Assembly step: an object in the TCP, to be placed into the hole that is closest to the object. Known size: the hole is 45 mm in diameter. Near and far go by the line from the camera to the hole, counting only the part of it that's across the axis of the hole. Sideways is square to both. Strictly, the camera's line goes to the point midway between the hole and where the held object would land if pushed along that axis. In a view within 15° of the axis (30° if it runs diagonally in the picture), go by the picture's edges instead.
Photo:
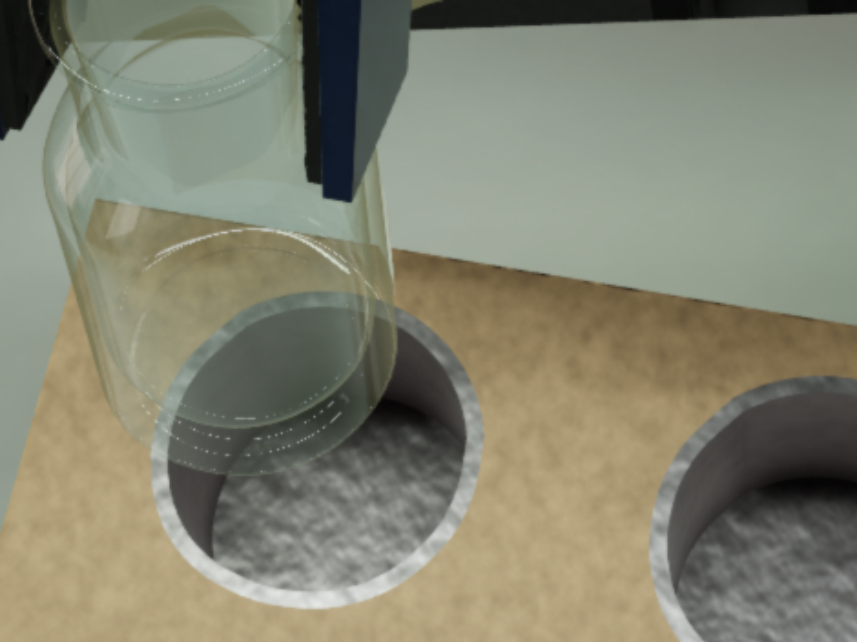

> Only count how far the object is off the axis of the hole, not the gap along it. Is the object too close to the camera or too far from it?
Too far
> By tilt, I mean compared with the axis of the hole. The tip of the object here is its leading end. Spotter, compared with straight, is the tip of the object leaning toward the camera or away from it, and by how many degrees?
Toward the camera, 5.8°
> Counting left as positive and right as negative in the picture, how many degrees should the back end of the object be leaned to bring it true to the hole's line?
6.4°
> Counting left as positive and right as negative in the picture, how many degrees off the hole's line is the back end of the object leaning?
-6.4°
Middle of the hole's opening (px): (314, 448)
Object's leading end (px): (247, 348)
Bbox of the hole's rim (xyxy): [167, 307, 466, 591]
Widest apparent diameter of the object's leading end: 296 px
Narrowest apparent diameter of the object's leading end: 256 px
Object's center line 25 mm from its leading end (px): (230, 260)
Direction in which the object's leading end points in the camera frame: [0.06, 0.46, 0.88]
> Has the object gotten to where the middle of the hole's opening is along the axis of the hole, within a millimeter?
No
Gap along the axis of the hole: 13.6 mm
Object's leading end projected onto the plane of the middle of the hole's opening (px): (262, 381)
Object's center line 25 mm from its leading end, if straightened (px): (217, 283)
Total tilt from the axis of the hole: 8.6°
